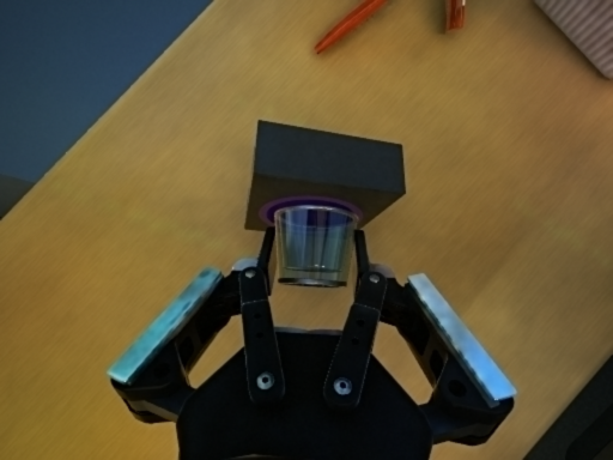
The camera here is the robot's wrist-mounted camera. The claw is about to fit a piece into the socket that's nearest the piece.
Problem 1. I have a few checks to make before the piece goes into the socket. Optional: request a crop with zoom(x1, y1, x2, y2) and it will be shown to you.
zoom(200, 170, 380, 350)
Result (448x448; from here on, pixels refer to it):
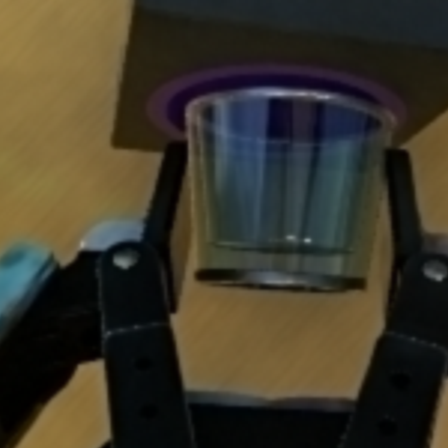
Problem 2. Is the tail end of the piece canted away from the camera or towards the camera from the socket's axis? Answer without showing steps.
away
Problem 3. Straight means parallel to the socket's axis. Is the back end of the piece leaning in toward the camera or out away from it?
away
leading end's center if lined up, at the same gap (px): [275, 129]
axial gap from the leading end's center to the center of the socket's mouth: 3.0 mm
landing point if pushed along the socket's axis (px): [290, 104]
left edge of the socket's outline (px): [166, 115]
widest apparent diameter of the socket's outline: 221 px
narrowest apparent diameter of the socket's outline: 79 px
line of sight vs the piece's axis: 76°
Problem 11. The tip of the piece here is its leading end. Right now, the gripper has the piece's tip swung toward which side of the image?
Right
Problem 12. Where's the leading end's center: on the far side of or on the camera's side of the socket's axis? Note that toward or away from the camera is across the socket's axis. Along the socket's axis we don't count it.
camera's side
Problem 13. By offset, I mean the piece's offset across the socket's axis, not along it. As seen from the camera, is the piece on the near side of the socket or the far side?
near
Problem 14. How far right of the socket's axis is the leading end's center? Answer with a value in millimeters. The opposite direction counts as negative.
3.3
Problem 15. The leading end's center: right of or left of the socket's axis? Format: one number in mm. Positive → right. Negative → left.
3.3
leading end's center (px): [289, 116]
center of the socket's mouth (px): [276, 118]
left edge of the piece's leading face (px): [186, 110]
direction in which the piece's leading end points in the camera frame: [0.06, -0.98, 0.20]
